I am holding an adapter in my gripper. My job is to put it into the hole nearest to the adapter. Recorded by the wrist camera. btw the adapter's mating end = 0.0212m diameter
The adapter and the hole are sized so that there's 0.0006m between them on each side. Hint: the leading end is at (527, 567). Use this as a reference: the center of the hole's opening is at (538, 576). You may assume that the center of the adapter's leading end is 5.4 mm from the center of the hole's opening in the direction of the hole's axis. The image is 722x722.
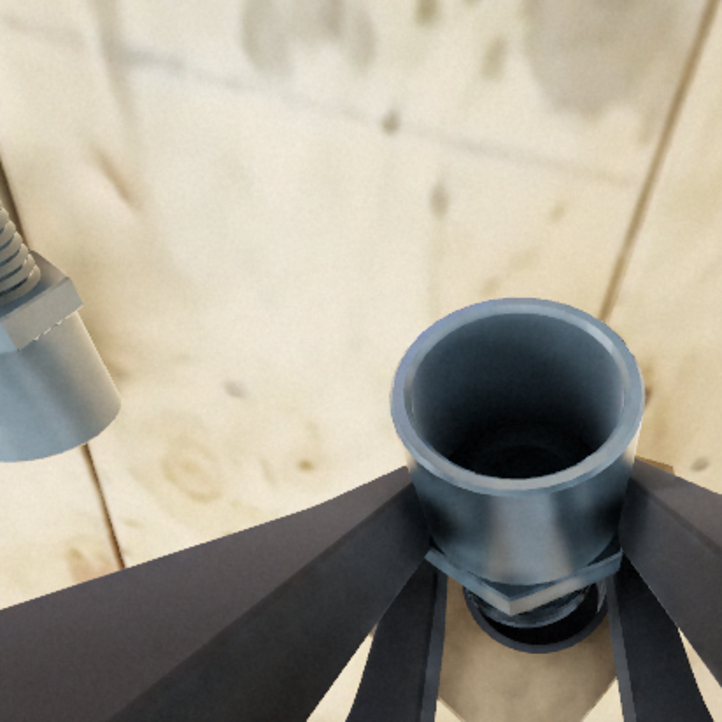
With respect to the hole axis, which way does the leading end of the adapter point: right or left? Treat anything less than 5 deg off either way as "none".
none

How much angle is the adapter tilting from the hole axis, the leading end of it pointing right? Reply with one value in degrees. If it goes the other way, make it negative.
1

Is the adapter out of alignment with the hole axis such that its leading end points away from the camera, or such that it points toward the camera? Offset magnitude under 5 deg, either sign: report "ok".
Toward

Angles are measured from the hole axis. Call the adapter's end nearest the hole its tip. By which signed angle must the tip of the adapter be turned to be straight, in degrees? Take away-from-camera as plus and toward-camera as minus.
+9°
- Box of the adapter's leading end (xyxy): [461, 510, 593, 629]
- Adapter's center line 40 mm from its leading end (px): (518, 399)
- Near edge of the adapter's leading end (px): (527, 629)
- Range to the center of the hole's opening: 10.8 cm
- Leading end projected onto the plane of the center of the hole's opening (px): (528, 576)
